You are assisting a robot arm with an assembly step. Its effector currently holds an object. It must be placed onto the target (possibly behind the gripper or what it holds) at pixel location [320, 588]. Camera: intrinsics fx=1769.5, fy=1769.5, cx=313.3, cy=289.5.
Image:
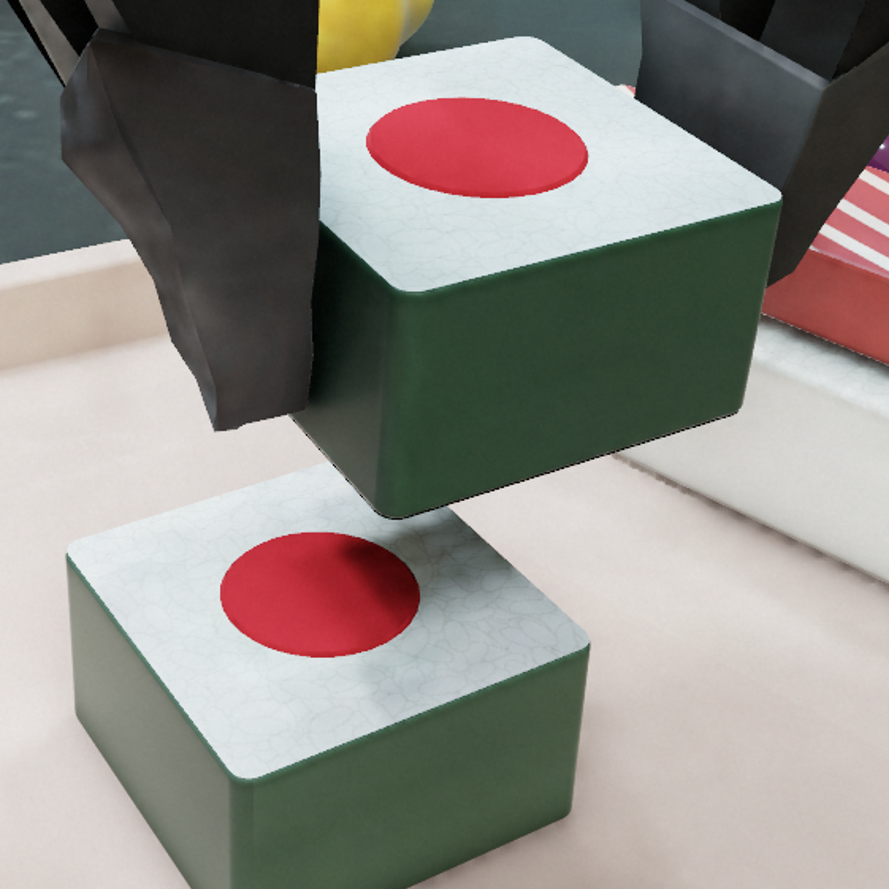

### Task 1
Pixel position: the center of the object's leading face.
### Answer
(456, 357)
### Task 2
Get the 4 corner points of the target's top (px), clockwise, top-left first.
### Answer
(55, 540), (382, 439), (603, 640), (238, 785)
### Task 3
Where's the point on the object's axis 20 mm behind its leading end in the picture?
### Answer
(475, 157)
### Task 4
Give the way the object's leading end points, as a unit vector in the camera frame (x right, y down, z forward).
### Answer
[-0.04, 0.86, 0.51]
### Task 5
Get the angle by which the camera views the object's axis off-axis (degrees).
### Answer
57°
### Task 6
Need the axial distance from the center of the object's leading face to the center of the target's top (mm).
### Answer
21.9 mm
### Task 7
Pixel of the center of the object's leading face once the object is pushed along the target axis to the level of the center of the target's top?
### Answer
(444, 555)
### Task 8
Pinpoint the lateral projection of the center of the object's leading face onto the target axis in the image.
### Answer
(324, 387)
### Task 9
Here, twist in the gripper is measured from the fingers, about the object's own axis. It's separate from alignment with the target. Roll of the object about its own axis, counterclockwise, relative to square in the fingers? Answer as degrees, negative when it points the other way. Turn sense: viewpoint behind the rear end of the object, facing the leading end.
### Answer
2
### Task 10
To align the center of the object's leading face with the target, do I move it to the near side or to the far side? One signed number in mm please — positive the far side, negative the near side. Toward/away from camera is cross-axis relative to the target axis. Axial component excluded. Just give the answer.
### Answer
-6.1
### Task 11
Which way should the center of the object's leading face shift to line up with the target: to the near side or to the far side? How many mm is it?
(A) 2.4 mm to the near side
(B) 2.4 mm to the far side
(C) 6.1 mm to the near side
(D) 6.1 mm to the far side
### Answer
C
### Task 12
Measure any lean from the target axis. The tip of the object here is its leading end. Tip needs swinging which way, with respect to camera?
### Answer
Toward the camera.
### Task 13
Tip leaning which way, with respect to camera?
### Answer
Away from the camera.
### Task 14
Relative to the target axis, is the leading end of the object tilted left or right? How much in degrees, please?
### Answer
Left, 1°
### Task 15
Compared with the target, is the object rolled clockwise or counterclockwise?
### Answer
Clockwise
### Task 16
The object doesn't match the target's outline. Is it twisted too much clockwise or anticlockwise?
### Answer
clockwise
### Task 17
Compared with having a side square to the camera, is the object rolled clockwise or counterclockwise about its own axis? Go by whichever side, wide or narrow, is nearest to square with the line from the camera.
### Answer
Counterclockwise
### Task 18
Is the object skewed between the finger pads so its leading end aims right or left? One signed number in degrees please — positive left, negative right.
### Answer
0
